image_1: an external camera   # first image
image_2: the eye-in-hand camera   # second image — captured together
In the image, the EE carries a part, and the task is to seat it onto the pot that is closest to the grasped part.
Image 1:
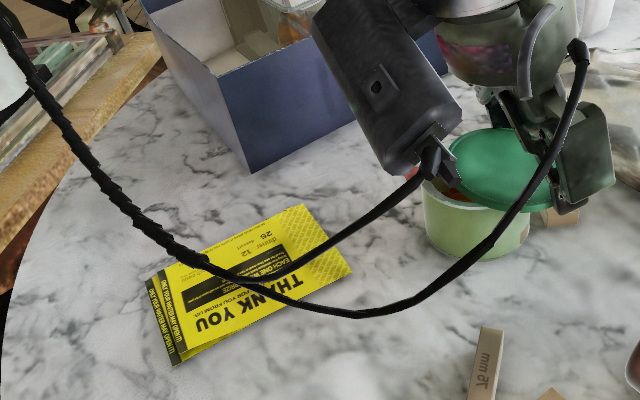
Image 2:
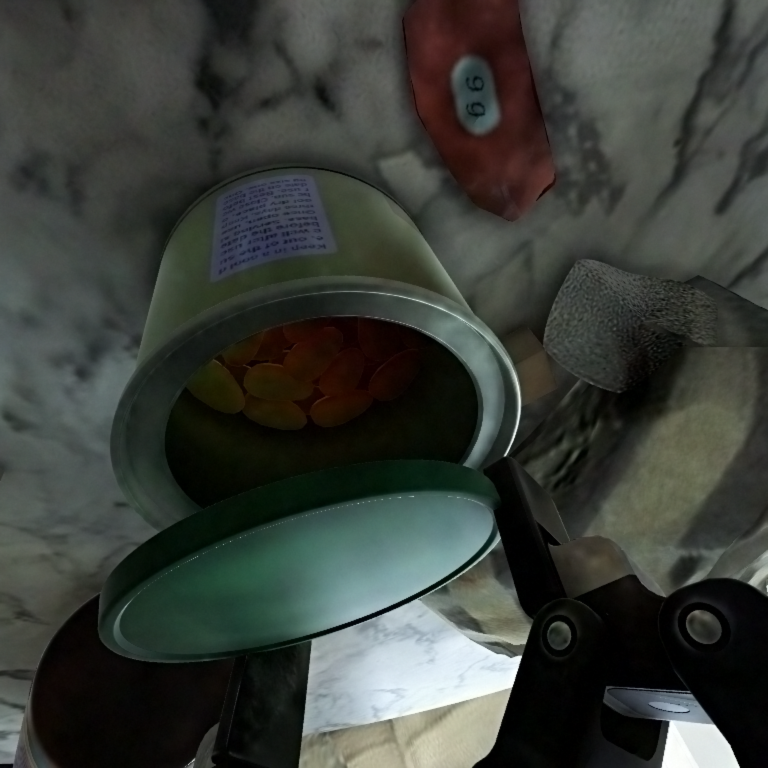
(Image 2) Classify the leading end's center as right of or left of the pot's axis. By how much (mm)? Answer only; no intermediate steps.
left, 7 mm
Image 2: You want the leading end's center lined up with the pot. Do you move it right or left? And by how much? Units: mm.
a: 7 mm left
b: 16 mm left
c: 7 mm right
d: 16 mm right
c
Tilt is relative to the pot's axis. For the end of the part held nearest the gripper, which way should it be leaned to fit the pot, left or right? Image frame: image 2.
left
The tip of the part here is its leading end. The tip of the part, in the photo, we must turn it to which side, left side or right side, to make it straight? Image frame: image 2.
right
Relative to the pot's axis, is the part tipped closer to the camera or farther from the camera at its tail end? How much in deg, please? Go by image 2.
farther, 10°
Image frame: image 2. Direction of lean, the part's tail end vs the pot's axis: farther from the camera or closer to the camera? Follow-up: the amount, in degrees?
farther, 10°
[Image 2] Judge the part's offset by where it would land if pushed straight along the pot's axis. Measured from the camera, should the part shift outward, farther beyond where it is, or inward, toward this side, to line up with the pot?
Inward
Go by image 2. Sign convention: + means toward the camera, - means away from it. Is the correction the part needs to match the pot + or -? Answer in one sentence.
The correction is +.
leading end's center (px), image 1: (506, 170)
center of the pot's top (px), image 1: (475, 168)
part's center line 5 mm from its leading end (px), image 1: (507, 164)
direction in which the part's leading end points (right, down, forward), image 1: [0.02, 0.72, 0.69]
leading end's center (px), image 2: (320, 564)
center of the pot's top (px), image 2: (335, 460)
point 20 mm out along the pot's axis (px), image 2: (352, 542)
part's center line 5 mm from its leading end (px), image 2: (324, 585)
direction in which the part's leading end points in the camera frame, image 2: [-0.29, -0.75, 0.59]
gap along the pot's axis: 9 mm
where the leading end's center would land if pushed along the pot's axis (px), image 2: (315, 529)
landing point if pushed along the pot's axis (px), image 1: (505, 179)
